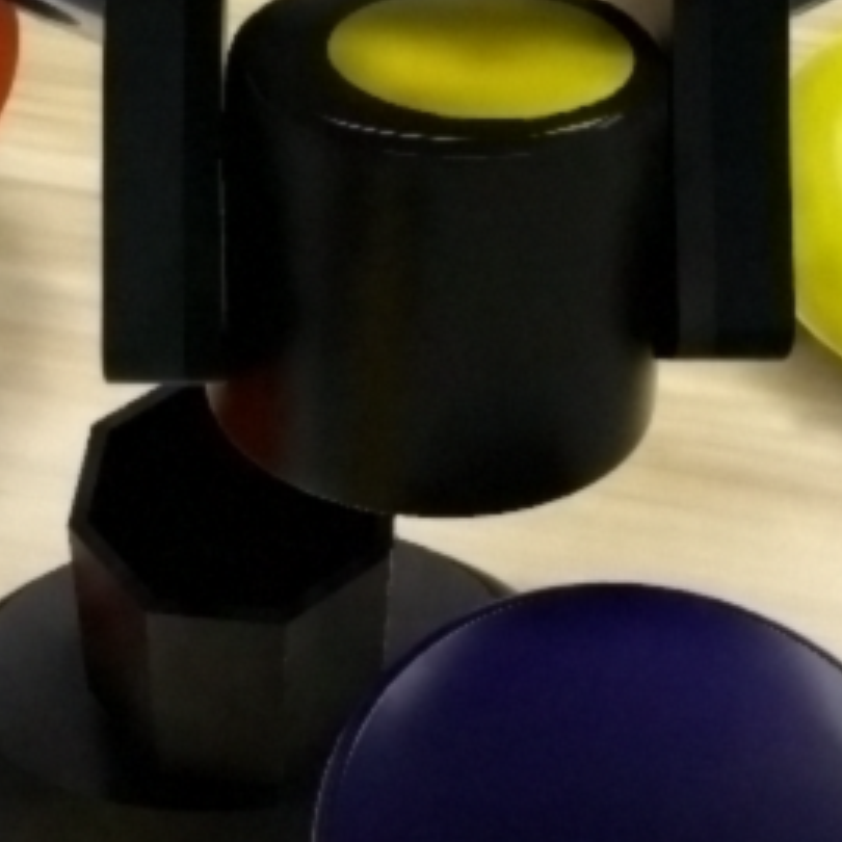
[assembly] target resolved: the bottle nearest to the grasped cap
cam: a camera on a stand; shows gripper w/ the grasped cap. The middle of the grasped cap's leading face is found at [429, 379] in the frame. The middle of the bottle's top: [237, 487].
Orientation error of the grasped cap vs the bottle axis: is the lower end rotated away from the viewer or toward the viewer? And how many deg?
13° toward
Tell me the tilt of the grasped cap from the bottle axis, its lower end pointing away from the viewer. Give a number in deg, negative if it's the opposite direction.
-13
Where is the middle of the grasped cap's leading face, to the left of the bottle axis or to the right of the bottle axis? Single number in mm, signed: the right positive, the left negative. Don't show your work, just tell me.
14
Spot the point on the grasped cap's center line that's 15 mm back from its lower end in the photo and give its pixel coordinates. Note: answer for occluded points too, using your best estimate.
[439, 196]
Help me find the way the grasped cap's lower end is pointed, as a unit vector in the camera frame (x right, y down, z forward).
[-0.01, 0.85, 0.53]
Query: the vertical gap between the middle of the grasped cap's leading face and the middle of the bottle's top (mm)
14
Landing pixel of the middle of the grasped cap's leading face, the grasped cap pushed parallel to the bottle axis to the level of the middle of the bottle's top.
[418, 500]
